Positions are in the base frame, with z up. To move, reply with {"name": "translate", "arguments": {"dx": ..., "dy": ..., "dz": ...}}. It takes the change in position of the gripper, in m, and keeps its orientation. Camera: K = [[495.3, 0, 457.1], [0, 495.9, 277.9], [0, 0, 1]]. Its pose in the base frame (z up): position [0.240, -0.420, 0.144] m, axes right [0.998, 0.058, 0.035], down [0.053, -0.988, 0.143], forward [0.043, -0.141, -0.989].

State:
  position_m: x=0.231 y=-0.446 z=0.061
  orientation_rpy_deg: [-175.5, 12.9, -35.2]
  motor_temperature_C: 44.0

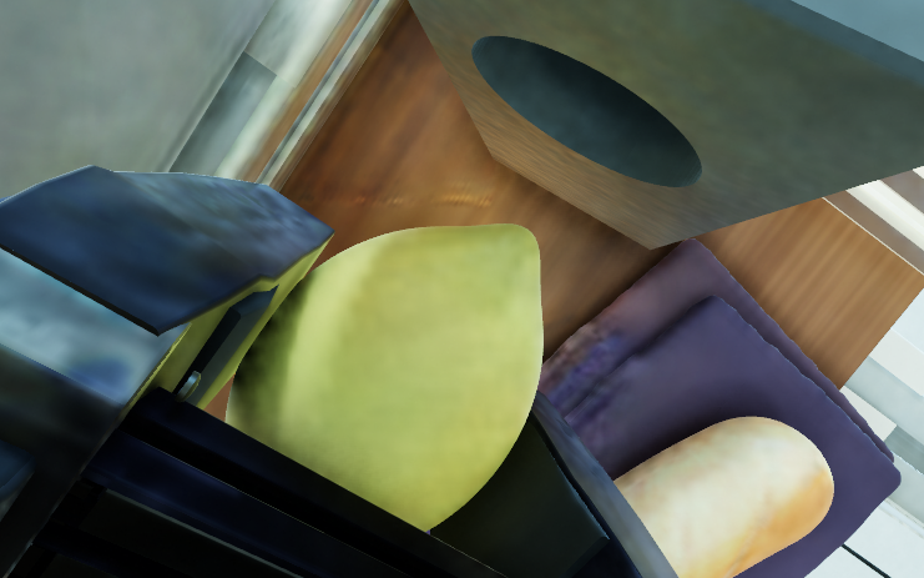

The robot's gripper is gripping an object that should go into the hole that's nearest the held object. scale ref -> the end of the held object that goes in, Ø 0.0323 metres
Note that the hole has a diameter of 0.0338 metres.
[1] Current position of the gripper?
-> x=0.231 y=-0.446 z=0.061

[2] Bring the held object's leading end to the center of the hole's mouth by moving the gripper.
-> {"name": "translate", "arguments": {"dx": 0.005, "dy": 0.015, "dz": 0.002}}
